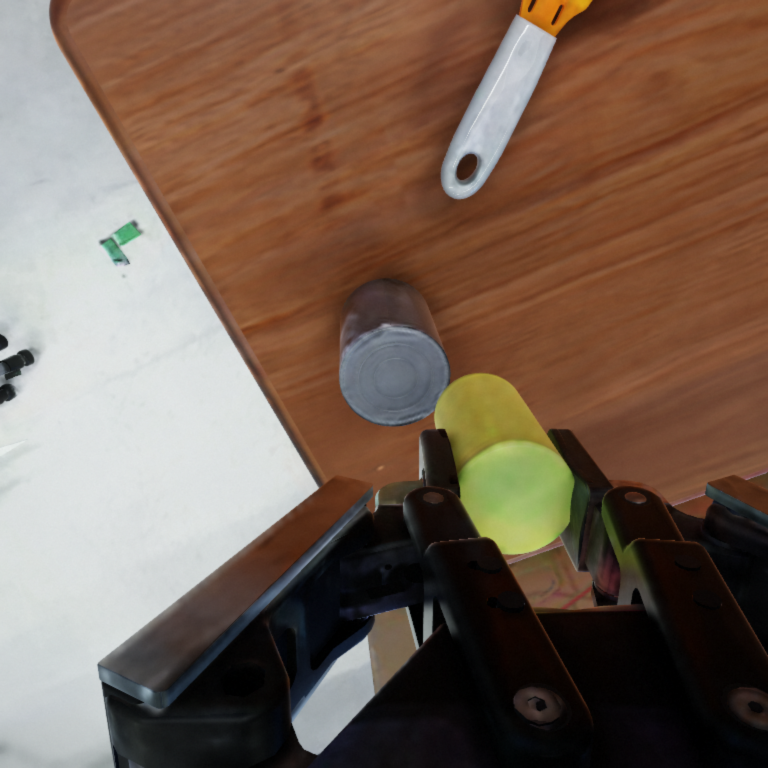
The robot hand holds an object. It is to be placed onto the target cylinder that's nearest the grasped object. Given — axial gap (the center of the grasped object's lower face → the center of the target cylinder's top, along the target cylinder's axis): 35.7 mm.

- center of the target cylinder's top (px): (395, 378)
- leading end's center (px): (478, 414)
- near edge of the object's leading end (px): (467, 373)
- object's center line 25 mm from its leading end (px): (490, 443)
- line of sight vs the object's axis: 22°
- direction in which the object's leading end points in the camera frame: [0.01, -0.29, 0.96]
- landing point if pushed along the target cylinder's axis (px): (460, 369)
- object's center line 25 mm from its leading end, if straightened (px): (495, 456)

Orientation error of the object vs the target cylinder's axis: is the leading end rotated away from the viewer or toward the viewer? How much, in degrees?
10° away

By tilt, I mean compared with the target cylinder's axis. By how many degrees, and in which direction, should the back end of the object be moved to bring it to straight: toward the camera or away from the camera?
10°, away from the camera

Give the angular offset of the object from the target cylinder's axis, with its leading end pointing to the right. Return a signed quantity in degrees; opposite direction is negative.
1

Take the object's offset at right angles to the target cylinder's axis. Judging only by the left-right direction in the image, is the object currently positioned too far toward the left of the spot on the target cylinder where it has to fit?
No
